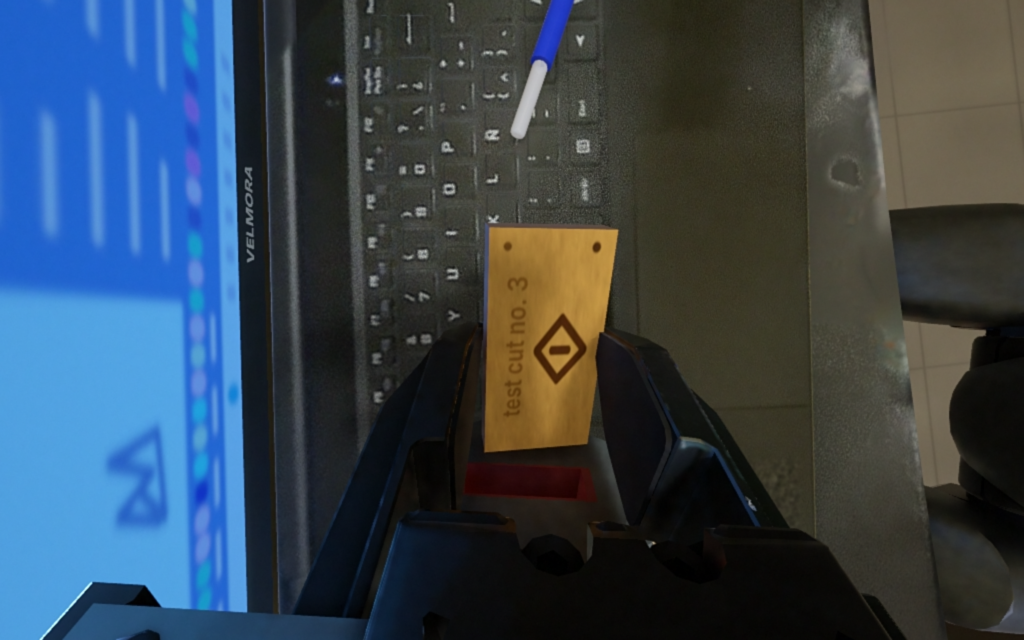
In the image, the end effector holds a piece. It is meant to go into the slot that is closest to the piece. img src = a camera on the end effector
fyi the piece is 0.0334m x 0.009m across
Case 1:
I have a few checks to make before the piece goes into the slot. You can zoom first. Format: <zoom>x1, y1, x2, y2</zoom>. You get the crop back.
<zoom>300, 130, 710, 540</zoom>
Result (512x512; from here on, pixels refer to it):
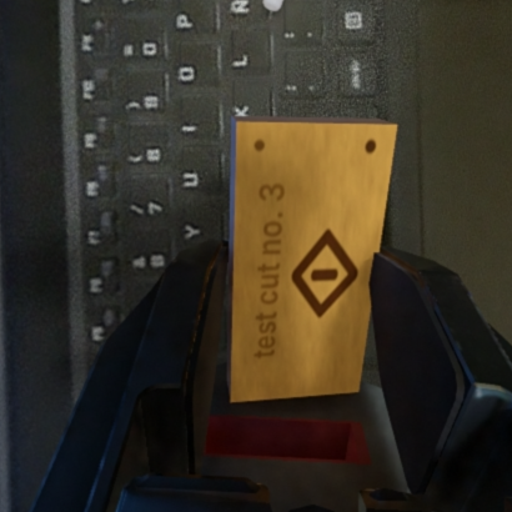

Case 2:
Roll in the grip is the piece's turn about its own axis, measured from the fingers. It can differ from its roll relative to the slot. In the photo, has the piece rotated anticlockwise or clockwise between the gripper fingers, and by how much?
It has rotated 11° anticlockwise between the fingers.

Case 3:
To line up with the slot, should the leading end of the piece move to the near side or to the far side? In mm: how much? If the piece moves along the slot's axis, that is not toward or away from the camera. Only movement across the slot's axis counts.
14.8 mm to the near side

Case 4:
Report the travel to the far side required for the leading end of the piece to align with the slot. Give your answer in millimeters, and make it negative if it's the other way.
-14.8

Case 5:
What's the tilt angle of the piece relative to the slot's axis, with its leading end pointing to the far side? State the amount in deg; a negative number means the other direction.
1

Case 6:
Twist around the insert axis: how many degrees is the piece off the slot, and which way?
11°, counterclockwise

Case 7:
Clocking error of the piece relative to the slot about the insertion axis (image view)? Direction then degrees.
CCW 11 deg

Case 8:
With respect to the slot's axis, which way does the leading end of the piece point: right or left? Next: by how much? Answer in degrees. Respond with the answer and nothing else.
1 degree right
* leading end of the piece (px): (292, 385)
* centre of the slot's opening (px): (279, 437)
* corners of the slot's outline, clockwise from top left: (205, 416), (350, 423), (359, 461), (199, 452)
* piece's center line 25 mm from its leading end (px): (299, 302)
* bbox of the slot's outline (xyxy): [199, 416, 359, 461]
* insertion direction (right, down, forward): [-0.06, 0.93, 0.35]
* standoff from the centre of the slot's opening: 3.3 mm
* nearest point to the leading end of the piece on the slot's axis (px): (279, 426)
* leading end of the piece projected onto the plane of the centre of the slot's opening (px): (291, 396)
